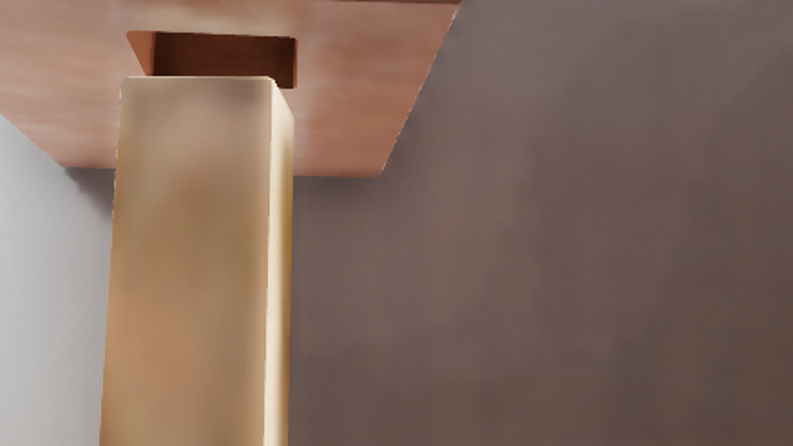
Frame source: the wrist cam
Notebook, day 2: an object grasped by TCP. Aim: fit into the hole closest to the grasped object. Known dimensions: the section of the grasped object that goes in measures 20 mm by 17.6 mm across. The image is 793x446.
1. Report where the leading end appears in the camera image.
(212, 94)
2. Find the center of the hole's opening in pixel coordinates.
(217, 62)
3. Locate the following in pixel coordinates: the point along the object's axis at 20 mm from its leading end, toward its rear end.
(205, 263)
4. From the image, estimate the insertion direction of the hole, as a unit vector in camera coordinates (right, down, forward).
[0.04, -0.97, 0.24]
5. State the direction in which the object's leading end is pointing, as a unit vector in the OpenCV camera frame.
[0.03, -0.98, 0.20]
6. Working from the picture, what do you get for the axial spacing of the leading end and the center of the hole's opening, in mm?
3.3
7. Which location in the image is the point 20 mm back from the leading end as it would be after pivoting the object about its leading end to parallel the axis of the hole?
(203, 262)
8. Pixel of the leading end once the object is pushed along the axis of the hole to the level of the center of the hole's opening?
(214, 67)
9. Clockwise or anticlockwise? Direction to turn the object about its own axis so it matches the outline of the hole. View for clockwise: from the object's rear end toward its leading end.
Clockwise
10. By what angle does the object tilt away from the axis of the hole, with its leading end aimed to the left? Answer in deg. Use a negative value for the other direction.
1
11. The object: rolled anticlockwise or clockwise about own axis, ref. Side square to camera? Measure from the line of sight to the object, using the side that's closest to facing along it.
Anticlockwise
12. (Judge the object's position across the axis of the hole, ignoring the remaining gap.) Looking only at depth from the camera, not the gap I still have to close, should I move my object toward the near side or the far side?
Toward the near side.
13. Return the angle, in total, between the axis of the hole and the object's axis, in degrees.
2
